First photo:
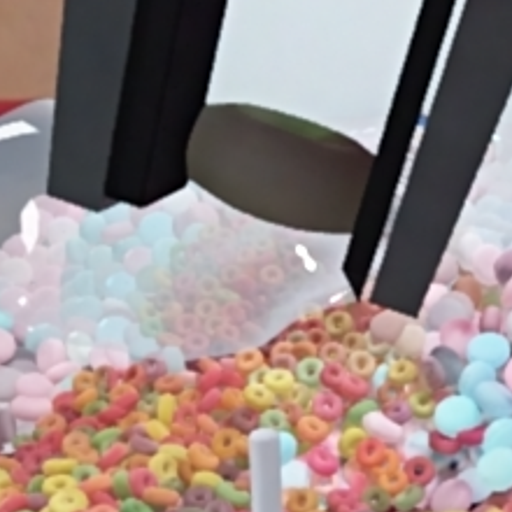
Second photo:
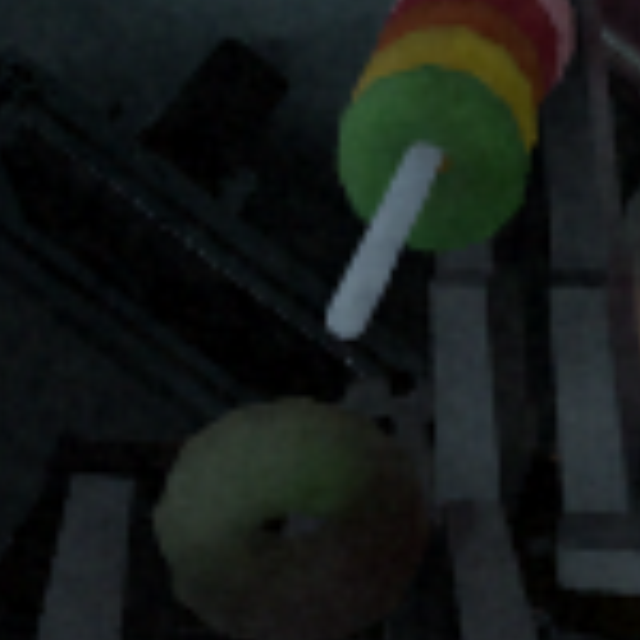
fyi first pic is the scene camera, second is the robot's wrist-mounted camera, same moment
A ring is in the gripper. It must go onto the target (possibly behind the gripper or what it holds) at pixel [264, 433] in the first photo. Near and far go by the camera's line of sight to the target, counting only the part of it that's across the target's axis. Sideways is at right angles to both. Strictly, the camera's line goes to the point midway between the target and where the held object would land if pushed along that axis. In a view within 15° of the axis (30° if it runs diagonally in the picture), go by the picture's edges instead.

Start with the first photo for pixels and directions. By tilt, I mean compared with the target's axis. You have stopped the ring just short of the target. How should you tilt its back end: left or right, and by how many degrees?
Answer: Left, 17°
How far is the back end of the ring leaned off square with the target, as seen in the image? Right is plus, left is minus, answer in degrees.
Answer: 17°
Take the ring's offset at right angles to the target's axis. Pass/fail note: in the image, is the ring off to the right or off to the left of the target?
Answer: Off to the right
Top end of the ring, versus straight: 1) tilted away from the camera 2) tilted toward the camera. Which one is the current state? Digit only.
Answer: 2
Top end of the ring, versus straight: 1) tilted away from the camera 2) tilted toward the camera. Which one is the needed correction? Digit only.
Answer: 1
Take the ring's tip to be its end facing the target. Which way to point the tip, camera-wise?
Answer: Toward the camera.
